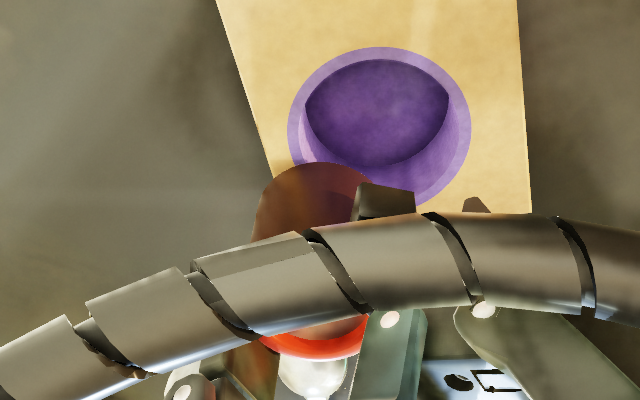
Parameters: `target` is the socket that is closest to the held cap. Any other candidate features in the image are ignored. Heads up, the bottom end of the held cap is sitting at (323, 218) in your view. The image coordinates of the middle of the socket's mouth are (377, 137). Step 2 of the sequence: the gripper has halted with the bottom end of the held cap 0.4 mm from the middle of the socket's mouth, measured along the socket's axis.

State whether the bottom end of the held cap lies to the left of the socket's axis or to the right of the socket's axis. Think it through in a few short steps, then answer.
Leading end at (323, 218), socket at (377, 137)
Gap along the axis ≈ 0.4 mm
Pushed straight in, it lands at (323, 217)
Its miss has a component of 52.6 px to the left
Scale that way ≈ 3.56 px/mm
Offset = 52.6 / 3.56 = 14.8 mm
Final answer: Left

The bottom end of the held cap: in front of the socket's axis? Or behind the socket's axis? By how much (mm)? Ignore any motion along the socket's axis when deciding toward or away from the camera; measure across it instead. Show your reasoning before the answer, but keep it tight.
Leading end at (323, 218), socket at (377, 137)
Gap along the axis ≈ 0.4 mm
Pushed straight in, it lands at (323, 217)
Its miss has a component of 81.5 px away from the viewer
Scale that way ≈ 3.06 px/mm
Offset = 81.5 / 3.06 = 26.6 mm
Final answer: Behind, 26.6 mm

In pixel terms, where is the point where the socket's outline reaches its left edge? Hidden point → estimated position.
(296, 135)

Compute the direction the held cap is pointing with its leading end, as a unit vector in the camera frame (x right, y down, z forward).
[0.06, -0.55, 0.84]

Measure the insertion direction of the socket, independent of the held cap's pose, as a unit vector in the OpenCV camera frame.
[0.05, -0.54, 0.84]
